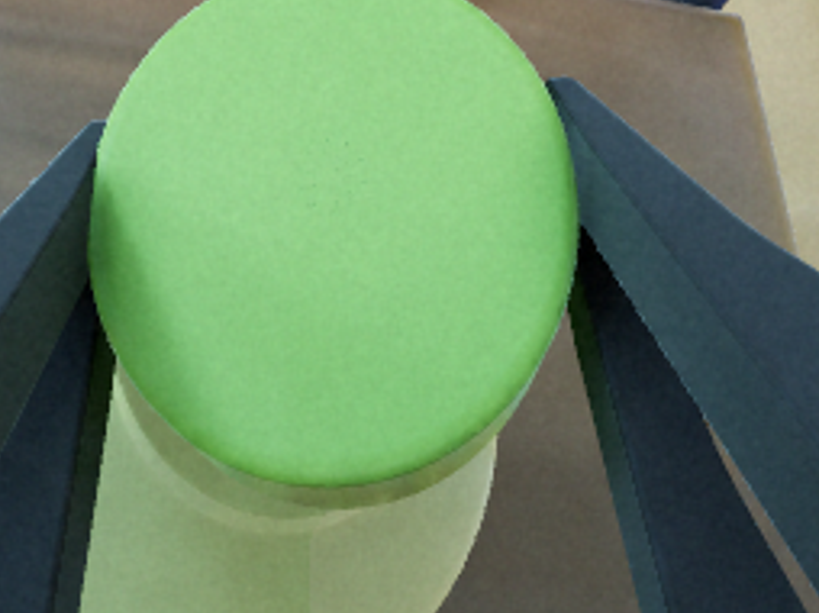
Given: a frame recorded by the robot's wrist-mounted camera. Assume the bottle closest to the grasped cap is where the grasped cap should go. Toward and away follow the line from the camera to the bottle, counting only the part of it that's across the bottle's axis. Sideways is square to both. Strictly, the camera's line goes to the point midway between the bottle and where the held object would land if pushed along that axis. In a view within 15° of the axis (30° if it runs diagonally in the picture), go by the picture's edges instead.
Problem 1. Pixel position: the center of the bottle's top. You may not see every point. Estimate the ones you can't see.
(293, 289)

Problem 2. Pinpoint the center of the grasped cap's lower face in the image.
(340, 240)

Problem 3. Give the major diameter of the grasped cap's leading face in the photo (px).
470

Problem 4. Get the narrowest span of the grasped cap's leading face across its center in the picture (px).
423

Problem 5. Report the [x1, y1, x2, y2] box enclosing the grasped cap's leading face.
[129, 41, 555, 508]

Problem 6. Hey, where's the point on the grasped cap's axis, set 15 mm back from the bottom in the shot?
(333, 198)

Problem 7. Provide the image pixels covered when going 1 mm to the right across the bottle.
8.8

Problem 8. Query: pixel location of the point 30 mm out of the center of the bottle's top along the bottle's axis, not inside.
(335, 185)

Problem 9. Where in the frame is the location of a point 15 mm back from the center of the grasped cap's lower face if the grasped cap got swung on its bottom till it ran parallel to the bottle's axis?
(364, 188)

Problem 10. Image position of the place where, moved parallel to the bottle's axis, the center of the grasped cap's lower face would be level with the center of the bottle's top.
(332, 259)

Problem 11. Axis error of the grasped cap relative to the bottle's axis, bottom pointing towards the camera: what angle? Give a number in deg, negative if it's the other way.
-9

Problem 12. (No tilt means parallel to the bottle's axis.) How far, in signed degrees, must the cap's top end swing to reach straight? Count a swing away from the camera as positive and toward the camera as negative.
+9°

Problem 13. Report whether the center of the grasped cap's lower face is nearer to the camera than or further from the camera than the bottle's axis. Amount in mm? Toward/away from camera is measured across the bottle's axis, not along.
5.0 mm further

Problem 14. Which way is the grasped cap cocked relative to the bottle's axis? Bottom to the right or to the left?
Right
